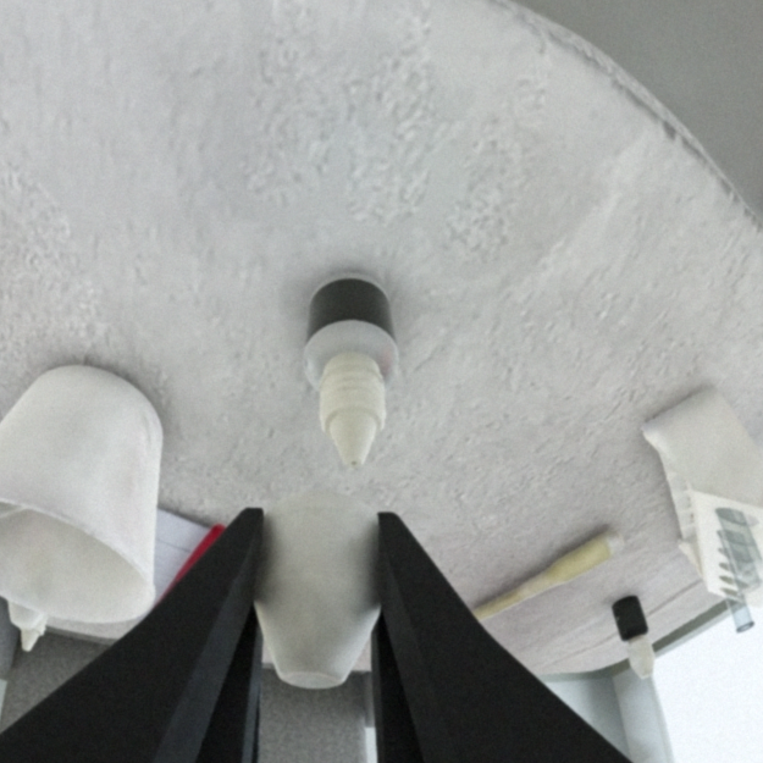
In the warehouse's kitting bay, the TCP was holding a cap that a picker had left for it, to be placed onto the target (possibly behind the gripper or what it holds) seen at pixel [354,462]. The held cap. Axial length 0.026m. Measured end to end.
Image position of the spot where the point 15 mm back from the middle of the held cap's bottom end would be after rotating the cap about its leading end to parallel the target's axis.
(324, 613)
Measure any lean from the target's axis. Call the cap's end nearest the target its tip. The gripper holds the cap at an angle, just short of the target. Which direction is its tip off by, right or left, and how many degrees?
Right, 4 degrees
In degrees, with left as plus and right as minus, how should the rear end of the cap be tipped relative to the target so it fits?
-4°
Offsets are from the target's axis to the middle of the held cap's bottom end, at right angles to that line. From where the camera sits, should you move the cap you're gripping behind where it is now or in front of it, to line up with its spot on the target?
Behind
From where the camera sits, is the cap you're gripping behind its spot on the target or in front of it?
In front
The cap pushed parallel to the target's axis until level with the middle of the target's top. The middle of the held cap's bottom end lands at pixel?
(322, 457)
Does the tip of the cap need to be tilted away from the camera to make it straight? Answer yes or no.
no
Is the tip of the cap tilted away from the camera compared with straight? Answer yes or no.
yes
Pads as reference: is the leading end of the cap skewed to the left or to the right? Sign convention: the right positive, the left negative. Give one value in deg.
2
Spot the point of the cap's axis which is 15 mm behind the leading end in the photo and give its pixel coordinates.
(316, 610)
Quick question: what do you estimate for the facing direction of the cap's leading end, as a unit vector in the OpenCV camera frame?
[0.03, -0.71, 0.70]
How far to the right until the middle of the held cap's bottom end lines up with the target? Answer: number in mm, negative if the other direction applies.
5.9
